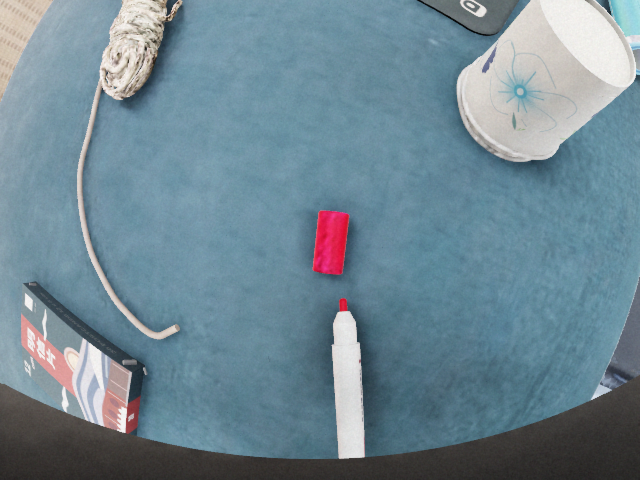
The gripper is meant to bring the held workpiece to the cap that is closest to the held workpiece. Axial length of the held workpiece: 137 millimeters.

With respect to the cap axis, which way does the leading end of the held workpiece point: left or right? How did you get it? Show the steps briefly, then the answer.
Leading end at (342, 298)
50 mm back along its center line: (348, 391)
If it were straight, that would be at (331, 382)
The difference has a component of 16.8 px right
At about 1.84 px/mm, that's 16.8 / 1.84 = 9.1 mm
Its tail end leans asin(9.1 / 50) = 10° that way, so its leading end points left
So: left
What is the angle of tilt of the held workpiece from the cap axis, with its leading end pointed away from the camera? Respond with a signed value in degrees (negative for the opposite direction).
15
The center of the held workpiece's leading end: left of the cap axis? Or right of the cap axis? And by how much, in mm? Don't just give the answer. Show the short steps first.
Leading end at (342, 298), cap at (327, 271)
Gap along the axis ≈ 13.0 mm
Pushed straight in, it lands at (345, 273)
Its miss has a component of 18.3 px right
Scale that way ≈ 1.93 px/mm
Offset = 18.3 / 1.93 = 9.5 mm
So: 9.5 mm right
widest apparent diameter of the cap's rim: 26 px
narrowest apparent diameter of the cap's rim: 3 px
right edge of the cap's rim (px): (340, 273)
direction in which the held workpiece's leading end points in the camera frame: [-0.06, -0.97, 0.25]
